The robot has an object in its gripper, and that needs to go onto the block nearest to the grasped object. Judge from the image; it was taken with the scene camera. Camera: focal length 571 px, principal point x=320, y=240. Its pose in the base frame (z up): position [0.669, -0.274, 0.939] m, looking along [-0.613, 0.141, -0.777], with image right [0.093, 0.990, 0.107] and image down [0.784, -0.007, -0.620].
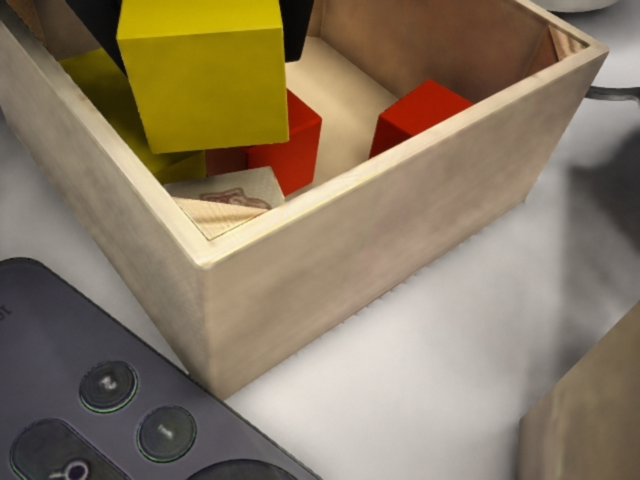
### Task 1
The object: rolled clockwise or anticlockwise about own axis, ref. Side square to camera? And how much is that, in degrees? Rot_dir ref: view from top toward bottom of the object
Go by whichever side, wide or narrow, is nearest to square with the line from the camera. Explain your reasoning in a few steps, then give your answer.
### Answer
Across its bottom, its midline runs from x=154, y=112 to x=283, y=101
Square to the camera, that would run from x=154, y=115 to x=282, y=98
So it's rolled about 5° clockwise
So: 5° clockwise
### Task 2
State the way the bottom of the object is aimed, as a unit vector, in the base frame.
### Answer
[0.02, 0.11, -0.99]
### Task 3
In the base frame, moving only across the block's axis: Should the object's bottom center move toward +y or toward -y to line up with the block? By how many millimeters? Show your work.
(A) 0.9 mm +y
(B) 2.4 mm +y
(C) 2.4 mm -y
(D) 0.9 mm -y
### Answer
Move to the right ≈ 2.1 mm, along [-0.03, 1.00, 0.00]
Move further from the camera ≈ -9.9 mm, along [-1.00, -0.03, 0.00]
y: 2.1 × 1.0 + -9.9 × -0.03 = 2.4 mm
So: B
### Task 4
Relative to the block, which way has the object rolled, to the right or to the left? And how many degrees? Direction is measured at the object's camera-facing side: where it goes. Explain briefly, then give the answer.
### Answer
Across its bottom, its midline runs from x=154, y=112 to x=283, y=101
Matched to the block, that would run from x=155, y=120 to x=280, y=93
So it's rolled about 12° to the left
So: 12° left
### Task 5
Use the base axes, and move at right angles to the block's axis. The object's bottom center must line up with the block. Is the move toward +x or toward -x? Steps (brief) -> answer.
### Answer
Move to the right ≈ 2.1 mm, along [-0.03, 1.00, 0.00]
Move further from the camera ≈ -9.9 mm, along [-1.00, -0.03, 0.00]
x: 2.1 × -0.03 + -9.9 × -1.0 = 9.8 mm
So: +x
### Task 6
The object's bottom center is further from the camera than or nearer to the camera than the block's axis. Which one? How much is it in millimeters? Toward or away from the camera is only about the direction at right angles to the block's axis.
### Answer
9.9 mm further
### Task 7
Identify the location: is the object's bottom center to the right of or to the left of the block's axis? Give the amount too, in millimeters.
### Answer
2.1 mm left
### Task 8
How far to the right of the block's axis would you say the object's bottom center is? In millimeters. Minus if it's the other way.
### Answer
-2.1
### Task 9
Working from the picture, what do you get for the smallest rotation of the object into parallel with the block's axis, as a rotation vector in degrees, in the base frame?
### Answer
[-6, 1, 0]
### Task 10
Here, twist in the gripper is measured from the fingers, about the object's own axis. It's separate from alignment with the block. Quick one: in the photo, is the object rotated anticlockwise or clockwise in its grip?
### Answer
It's rotated clockwise in its grip.
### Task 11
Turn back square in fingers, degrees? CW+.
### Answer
-2°
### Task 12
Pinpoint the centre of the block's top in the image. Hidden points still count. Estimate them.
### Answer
x=231, y=213
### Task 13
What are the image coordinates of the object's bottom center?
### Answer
x=219, y=106
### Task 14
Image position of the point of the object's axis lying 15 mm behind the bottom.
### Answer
x=209, y=47
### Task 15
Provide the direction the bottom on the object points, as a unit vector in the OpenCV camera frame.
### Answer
[0.00, 0.63, 0.77]
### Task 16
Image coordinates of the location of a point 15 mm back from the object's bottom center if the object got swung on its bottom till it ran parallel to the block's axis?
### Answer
x=217, y=48
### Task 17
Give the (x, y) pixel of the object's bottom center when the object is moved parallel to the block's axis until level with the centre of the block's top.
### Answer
x=222, y=184
